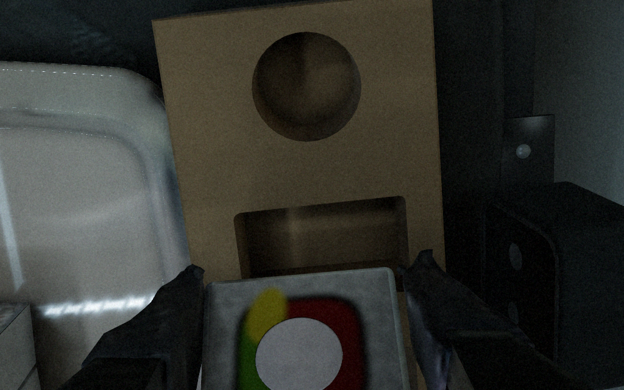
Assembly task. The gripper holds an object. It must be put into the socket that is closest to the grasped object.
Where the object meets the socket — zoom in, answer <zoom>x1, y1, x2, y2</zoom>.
<zoom>130, 30, 490, 390</zoom>
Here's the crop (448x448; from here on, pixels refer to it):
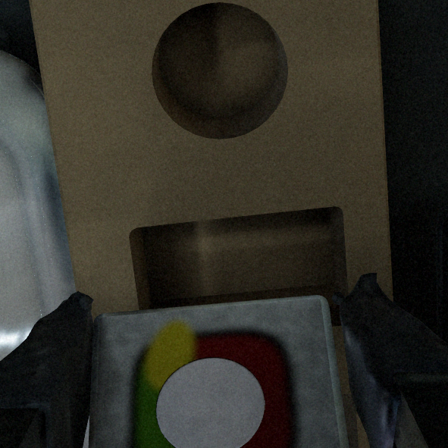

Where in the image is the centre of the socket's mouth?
(241, 277)

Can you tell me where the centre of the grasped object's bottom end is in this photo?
(215, 335)

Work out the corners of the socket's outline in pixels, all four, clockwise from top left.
(127, 227), (342, 205), (350, 324), (144, 345)

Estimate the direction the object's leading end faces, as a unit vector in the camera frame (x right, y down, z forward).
[-0.04, -0.77, 0.64]

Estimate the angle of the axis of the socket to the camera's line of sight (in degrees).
21

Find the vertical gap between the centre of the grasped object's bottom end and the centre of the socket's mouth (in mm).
20.6

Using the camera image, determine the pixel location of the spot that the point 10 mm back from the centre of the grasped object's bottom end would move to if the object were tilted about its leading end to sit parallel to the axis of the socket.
(216, 362)

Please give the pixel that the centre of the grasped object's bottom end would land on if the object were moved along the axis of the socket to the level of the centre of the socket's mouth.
(214, 289)

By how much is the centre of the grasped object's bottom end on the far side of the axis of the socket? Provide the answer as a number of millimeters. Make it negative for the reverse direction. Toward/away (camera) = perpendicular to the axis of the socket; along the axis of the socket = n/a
2.1

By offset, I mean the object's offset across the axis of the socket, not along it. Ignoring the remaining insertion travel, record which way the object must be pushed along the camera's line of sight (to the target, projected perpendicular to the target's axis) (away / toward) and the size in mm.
Toward, 2.1 mm

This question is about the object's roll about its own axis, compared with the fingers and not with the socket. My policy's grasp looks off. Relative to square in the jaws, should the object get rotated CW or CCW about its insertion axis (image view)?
CW

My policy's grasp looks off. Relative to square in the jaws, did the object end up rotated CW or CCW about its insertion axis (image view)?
CCW

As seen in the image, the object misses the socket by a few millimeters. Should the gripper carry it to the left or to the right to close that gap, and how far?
To the right, 5.2 mm

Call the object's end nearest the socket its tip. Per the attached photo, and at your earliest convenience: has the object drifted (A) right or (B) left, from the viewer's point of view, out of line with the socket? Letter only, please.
B

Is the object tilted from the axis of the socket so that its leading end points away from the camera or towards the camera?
Towards

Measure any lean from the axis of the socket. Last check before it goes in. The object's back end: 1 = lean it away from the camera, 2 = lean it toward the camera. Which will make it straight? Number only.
2

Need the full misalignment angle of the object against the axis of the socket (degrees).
34
